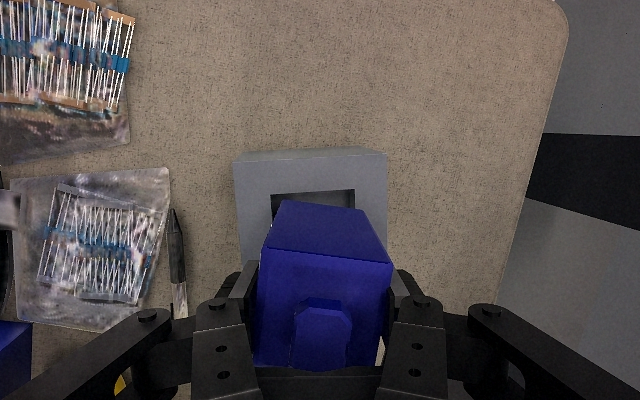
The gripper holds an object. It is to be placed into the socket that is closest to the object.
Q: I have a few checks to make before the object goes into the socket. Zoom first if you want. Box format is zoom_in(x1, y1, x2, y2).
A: zoom_in(230, 140, 480, 390)
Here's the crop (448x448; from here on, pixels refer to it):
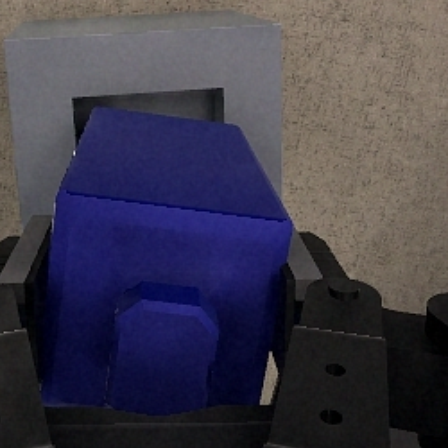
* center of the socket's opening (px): [152, 165]
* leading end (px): [156, 185]
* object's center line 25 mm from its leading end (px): [157, 215]
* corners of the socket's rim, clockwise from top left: [71, 97], [223, 86], [227, 229], [82, 242]
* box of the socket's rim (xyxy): [71, 86, 227, 242]
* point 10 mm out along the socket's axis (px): [155, 174]
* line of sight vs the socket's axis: 18 degrees
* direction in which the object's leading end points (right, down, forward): [-0.01, -0.20, 0.98]
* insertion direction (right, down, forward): [-0.12, -0.20, 0.97]
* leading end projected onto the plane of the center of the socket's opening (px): [150, 168]
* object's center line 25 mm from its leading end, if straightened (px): [167, 215]
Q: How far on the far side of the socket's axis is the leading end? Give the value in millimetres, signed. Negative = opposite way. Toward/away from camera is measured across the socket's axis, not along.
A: 0.8
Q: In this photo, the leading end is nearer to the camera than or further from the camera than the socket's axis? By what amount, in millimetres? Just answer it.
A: 0.8 mm further
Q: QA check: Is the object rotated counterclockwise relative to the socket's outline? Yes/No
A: No
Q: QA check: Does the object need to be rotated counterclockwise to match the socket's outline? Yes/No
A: Yes
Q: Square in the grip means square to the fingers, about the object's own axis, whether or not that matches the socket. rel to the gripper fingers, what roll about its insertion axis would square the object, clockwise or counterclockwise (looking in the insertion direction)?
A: counterclockwise
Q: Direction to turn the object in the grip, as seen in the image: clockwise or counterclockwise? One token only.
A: counterclockwise
